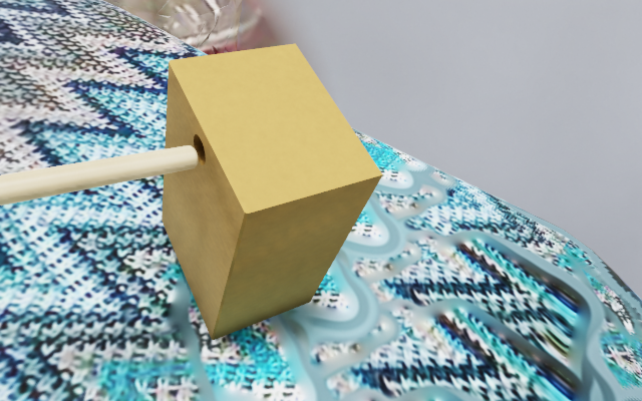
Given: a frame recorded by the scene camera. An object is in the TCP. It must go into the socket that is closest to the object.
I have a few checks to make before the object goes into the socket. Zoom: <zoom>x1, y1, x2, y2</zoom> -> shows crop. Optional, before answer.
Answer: <zoom>50, 60, 240, 250</zoom>
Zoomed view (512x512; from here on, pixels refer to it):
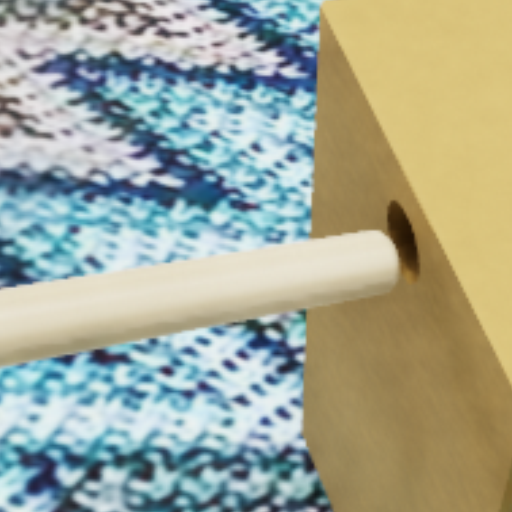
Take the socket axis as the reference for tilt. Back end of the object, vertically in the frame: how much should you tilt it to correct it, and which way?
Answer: 2°, down
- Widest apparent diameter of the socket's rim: 87 px
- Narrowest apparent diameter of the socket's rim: 25 px
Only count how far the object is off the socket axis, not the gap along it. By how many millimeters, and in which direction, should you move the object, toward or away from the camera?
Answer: 4 mm away from the camera
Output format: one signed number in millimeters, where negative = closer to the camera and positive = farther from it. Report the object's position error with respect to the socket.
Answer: -4
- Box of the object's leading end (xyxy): [380, 228, 403, 290]
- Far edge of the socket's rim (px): (391, 246)
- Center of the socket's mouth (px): (403, 243)
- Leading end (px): (392, 259)
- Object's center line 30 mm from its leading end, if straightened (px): (52, 334)
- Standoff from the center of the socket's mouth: 3 mm
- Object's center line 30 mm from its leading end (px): (50, 319)
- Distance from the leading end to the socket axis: 5 mm
